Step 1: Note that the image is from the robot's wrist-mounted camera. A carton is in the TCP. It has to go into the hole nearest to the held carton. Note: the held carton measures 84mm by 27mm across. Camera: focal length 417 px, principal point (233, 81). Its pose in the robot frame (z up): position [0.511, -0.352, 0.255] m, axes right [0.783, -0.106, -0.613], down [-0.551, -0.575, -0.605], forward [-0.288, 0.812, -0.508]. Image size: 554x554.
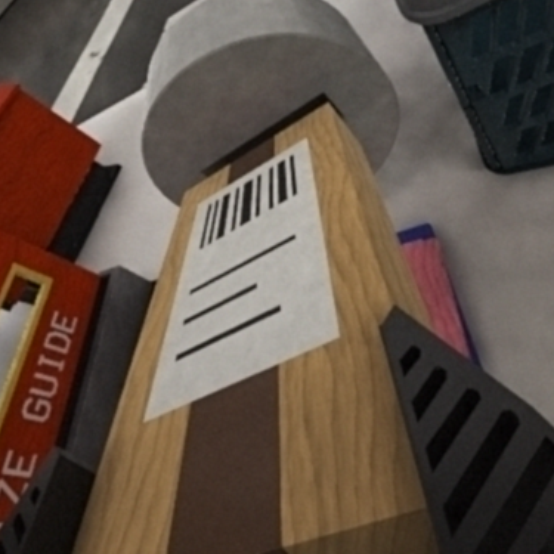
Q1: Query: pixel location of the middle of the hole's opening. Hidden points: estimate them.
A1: (272, 147)

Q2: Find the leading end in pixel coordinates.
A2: (269, 170)

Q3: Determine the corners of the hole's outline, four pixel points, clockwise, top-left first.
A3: (199, 171), (323, 91), (348, 121), (229, 194)

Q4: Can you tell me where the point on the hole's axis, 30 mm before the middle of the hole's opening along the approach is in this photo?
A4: (283, 188)

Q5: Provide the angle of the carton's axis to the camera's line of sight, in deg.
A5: 33 deg

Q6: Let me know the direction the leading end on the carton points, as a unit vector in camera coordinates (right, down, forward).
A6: [0.08, -0.36, 0.93]

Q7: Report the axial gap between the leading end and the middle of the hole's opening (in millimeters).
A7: 32.7 mm

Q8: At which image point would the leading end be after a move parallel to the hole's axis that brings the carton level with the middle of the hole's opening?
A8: (258, 124)

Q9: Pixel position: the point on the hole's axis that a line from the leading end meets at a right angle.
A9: (284, 192)

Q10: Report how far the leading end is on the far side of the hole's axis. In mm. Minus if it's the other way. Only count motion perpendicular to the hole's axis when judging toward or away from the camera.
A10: -19.1

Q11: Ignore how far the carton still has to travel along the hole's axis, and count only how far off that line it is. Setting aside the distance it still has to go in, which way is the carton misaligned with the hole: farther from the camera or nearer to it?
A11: Nearer

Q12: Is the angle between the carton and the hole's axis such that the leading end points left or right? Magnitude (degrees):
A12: right, 7 deg

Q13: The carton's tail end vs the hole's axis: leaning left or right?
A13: left

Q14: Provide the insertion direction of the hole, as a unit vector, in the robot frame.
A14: [0.00, 1.00, 0.00]

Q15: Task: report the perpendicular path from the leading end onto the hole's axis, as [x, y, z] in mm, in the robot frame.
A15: [-4.0, 0.0, -19.2]

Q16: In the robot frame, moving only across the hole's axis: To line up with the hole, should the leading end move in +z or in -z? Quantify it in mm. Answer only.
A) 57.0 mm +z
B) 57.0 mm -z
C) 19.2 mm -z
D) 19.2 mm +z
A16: C

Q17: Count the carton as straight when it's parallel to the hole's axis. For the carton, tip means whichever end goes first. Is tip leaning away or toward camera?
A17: away

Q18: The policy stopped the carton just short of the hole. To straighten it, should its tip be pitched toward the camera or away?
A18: Its tip should be pitched toward the camera.
